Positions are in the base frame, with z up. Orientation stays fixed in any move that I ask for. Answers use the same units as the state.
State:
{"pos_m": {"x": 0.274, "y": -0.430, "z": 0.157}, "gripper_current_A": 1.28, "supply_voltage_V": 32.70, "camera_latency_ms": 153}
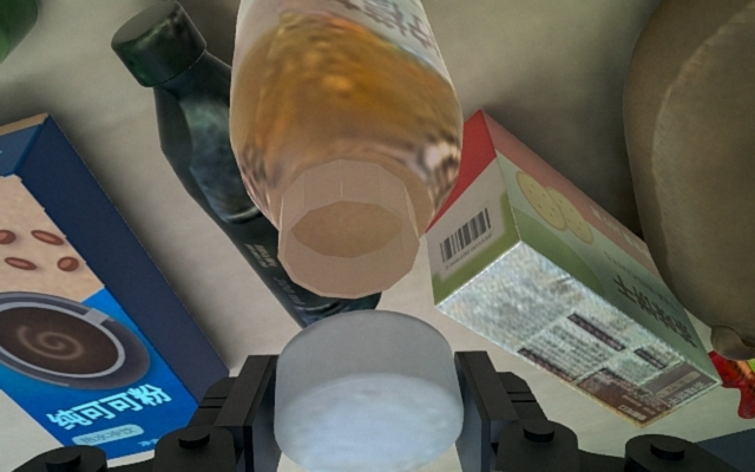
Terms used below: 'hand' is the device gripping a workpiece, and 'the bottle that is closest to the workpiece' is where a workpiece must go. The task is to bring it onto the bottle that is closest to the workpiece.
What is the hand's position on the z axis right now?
0.157
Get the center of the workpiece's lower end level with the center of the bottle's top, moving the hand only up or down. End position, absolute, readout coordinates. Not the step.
{"x": 0.274, "y": -0.430, "z": 0.133}
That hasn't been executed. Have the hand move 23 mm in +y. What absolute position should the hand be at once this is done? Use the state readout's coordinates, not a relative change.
{"x": 0.274, "y": -0.407, "z": 0.157}
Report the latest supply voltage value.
32.70 V
